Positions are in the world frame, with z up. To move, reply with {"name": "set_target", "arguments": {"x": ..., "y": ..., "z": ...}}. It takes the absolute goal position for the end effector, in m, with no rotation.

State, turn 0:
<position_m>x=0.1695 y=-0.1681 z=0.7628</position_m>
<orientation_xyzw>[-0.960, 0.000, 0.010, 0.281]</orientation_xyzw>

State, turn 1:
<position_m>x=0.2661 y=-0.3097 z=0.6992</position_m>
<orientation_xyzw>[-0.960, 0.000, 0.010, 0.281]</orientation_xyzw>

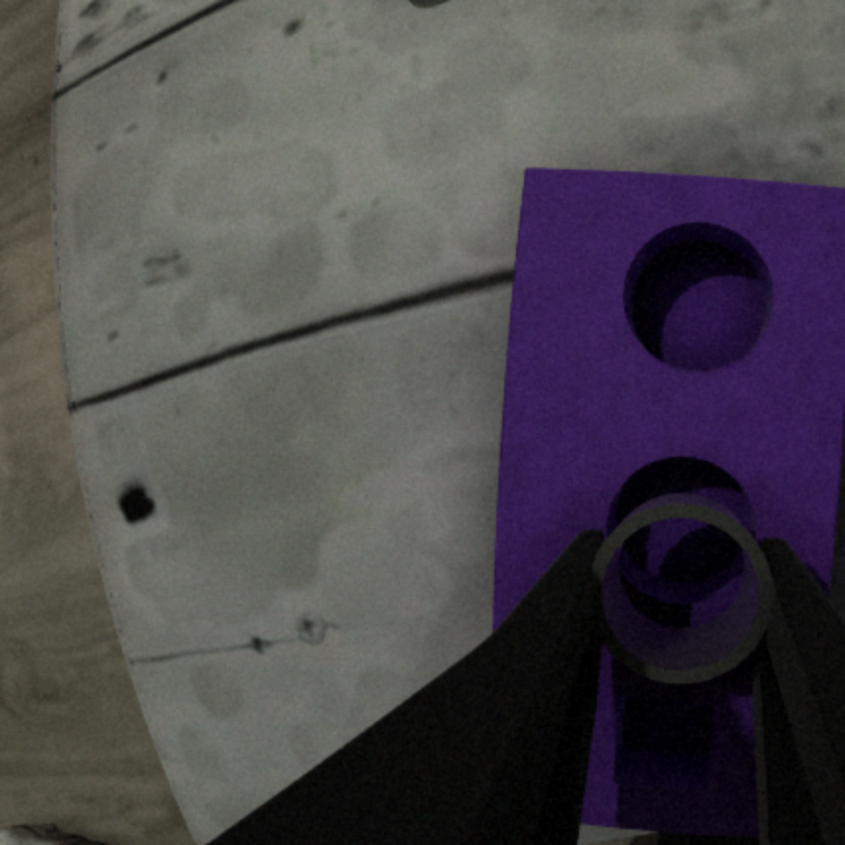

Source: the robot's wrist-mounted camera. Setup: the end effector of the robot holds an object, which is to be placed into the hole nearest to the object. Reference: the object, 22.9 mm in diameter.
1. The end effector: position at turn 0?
x=0.1695 y=-0.1681 z=0.7628
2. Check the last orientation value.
[-0.960, 0.000, 0.010, 0.281]
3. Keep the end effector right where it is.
{"name": "set_target", "arguments": {"x": 0.2661, "y": -0.3097, "z": 0.6992}}
